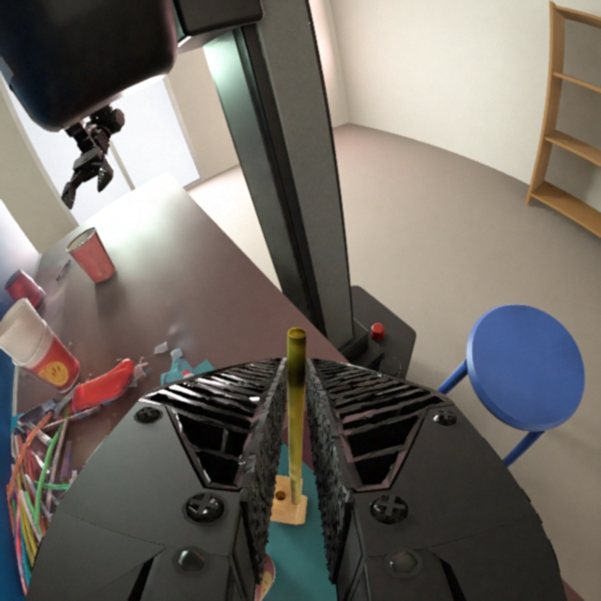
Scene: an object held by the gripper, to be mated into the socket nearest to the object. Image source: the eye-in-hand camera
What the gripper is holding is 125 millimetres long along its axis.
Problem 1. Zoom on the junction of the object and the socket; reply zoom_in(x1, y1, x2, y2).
zoom_in(250, 440, 350, 540)
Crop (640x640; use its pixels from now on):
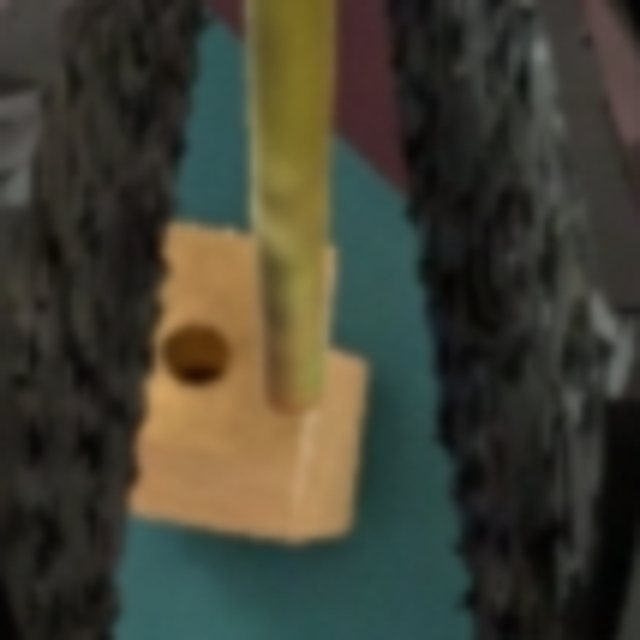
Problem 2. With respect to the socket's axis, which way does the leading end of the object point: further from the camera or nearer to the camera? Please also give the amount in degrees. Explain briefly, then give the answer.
Leading end at (292, 389)
50 mm back along its center line: (294, 136)
If it were straight, that would be at (296, 188)
The difference has a component of 53.3 px further from the camera
At about 11.82 px/mm, that's 53.3 / 11.82 = 4.5 mm
Its tail end leans asin(4.5 / 50) = 5° that way, so its leading end points nearer to the camera
=> nearer, 5 deg
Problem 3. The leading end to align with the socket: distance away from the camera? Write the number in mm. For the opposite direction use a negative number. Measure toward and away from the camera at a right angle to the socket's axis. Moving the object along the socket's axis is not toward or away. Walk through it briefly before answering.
Leading end at (292, 389), socket at (196, 354)
Gap along the axis ≈ 5.7 mm
Pushed straight in, it lands at (291, 406)
Its miss has a component of 54.4 px nearer to the camera
Scale that way ≈ 9.13 px/mm
Offset = 54.4 / 9.13 = 6.0 mm
=> 6.0
